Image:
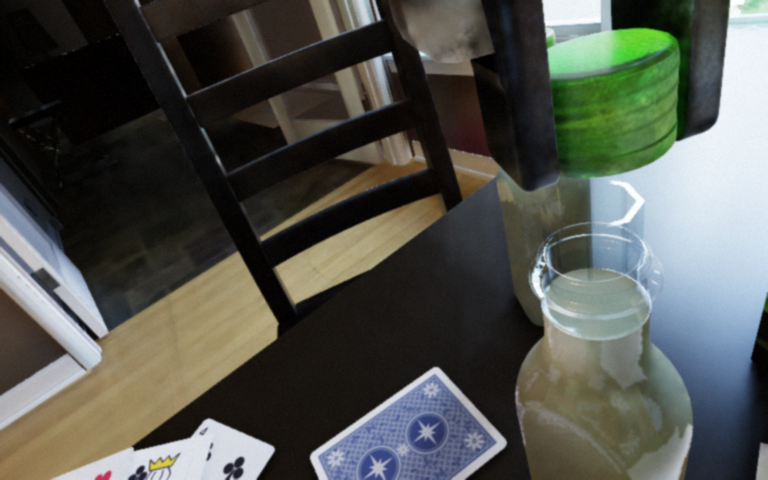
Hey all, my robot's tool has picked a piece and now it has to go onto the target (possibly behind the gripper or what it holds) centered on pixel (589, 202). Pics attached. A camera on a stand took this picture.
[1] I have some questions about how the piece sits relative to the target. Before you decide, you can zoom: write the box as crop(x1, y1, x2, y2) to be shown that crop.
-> crop(460, 20, 750, 310)
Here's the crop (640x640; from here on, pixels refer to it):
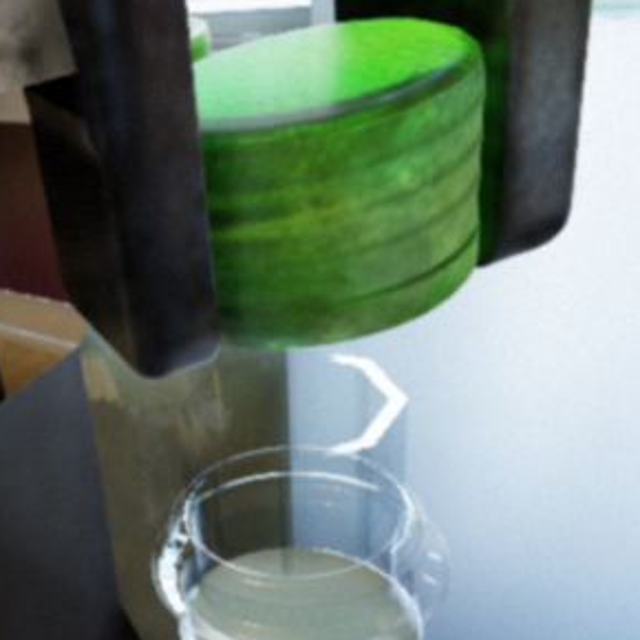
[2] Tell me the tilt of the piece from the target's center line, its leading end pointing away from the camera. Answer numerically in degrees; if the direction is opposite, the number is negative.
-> -0.1
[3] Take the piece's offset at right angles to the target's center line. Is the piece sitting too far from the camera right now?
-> No
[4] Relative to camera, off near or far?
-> Near
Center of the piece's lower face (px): x=303, y=273
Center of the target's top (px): x=286, y=403
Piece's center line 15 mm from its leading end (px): x=295, y=106
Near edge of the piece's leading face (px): x=307, y=349
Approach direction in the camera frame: [0.29, 0.78, 0.55]
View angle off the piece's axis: 62.6 degrees
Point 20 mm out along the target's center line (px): x=279, y=213
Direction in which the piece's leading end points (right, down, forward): [0.30, 0.78, 0.54]
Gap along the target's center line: 0.0145 m
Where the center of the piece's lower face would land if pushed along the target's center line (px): x=306, y=408
